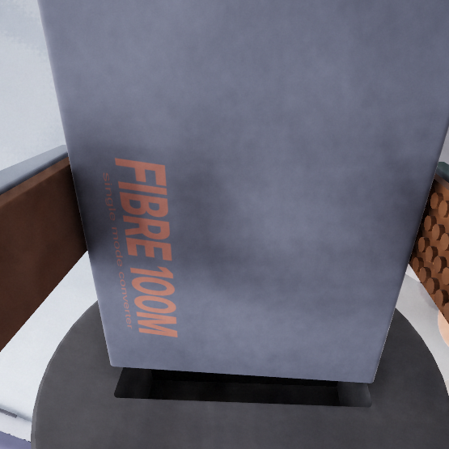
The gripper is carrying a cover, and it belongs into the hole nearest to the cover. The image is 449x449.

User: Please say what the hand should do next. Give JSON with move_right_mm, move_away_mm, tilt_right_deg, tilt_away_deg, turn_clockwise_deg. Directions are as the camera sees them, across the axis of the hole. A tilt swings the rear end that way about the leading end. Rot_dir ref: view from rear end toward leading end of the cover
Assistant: {"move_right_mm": 0.3, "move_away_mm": 3.0, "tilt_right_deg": -1, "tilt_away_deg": -5, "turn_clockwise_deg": -1}
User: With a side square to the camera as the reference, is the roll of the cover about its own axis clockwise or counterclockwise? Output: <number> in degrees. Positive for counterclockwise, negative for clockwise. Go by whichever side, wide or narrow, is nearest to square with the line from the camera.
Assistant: -1
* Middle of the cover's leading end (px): (243, 339)
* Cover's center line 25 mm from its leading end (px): (246, 268)
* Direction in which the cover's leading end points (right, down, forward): [-0.03, 0.87, 0.50]
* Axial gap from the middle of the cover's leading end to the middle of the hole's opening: 12.6 mm
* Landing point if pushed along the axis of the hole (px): (243, 366)
